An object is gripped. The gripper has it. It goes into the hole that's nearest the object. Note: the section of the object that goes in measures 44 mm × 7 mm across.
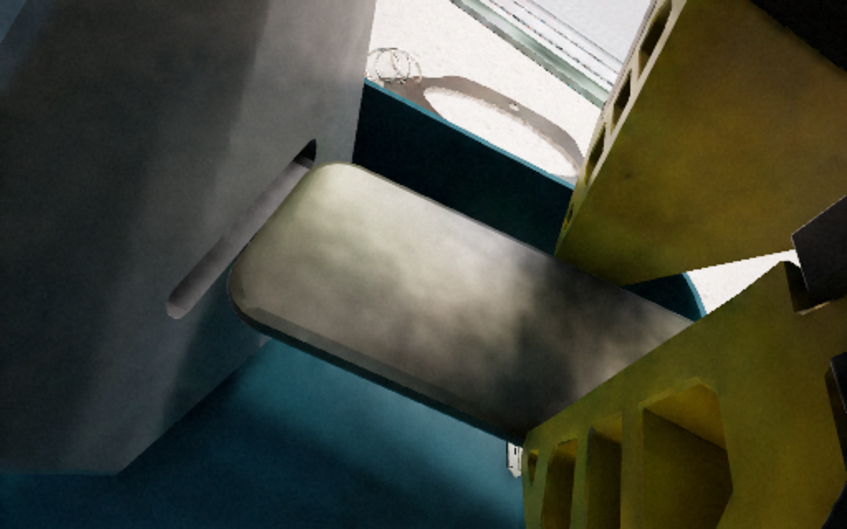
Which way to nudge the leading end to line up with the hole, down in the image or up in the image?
Down
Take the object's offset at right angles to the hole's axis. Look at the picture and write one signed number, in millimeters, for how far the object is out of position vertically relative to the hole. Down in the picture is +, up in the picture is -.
-1.2 mm
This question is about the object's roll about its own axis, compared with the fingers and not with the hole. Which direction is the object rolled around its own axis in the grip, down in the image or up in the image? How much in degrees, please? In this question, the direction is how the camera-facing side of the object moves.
0°
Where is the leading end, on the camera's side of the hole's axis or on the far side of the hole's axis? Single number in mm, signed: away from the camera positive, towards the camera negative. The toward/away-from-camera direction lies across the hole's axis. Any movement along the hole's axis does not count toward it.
4.5
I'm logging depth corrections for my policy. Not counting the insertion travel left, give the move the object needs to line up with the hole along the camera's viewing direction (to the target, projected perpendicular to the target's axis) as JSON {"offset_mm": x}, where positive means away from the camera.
{"offset_mm": -4.5}
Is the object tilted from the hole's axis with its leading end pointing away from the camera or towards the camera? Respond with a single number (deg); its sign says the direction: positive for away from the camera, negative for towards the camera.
0
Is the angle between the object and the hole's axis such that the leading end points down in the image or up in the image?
Down
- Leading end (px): (271, 218)
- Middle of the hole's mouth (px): (256, 217)
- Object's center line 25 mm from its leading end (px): (381, 268)
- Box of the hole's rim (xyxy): [166, 139, 316, 318]
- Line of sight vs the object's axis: 69°
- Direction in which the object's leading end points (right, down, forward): [-0.91, -0.42, -0.04]
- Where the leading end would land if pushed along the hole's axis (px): (267, 215)
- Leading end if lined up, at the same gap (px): (261, 219)
